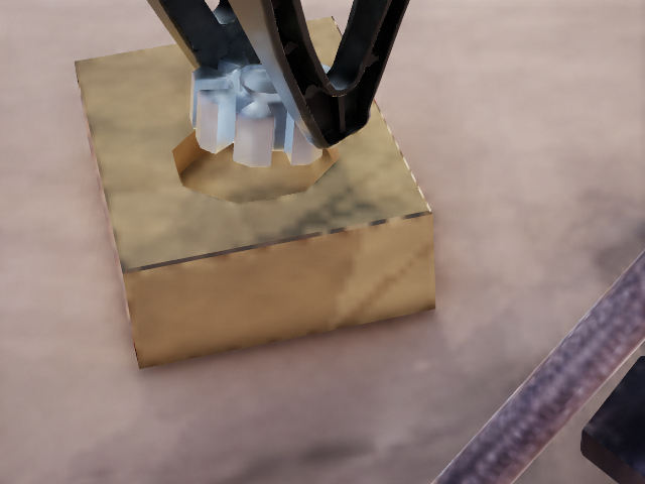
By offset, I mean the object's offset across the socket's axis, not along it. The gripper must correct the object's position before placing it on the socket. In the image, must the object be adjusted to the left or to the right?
To the left

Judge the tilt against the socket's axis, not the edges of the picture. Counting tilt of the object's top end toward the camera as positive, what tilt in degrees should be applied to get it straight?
4°

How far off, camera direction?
7.8 mm too close to the camera.

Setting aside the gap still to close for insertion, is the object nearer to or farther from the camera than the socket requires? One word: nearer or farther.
nearer

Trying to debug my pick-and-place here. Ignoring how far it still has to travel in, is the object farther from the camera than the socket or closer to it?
Closer

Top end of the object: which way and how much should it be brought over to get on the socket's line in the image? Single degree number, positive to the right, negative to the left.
-9°

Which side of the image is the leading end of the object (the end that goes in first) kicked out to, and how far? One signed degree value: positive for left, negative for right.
9°
